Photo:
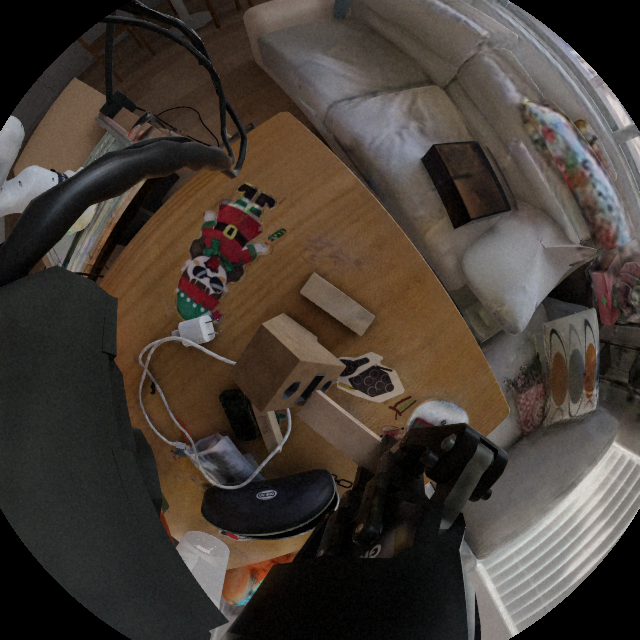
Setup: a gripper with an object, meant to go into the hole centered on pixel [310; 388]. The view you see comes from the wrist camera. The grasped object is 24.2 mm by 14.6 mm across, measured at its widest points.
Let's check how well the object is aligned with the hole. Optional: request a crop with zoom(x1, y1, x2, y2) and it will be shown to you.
zoom(260, 380, 390, 510)
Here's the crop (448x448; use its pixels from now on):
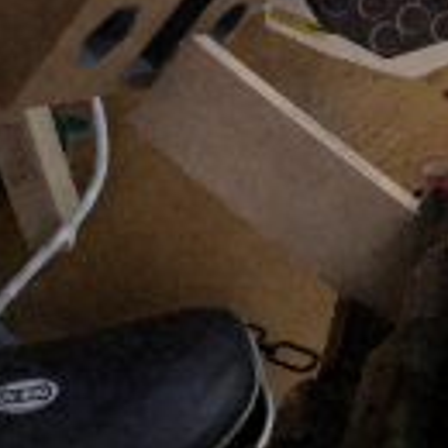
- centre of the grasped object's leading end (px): (165, 76)
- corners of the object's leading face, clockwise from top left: (191, 35), (206, 34), (142, 113), (123, 119)
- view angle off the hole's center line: 72 degrees
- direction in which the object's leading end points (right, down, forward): [-0.76, -0.56, 0.33]
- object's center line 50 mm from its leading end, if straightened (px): (332, 229)
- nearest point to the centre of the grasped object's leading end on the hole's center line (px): (187, 43)
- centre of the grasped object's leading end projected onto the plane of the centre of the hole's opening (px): (153, 63)

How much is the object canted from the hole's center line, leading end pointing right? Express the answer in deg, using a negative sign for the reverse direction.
-3

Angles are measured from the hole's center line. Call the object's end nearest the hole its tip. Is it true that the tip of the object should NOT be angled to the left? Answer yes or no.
yes

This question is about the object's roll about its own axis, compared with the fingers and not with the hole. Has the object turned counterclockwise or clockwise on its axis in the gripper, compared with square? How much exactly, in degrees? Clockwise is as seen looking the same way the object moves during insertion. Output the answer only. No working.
clockwise, 11 degrees

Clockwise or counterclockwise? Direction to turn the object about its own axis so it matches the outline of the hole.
counterclockwise

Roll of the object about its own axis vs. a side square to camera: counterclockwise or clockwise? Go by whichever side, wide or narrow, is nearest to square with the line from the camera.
counterclockwise

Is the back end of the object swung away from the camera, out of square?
Yes

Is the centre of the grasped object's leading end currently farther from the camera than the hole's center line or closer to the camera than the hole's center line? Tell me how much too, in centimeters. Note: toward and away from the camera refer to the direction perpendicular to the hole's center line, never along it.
Unclear from this view: probably between 0.40 cm farther and 1.50 cm farther. A closer look or another angle would help.
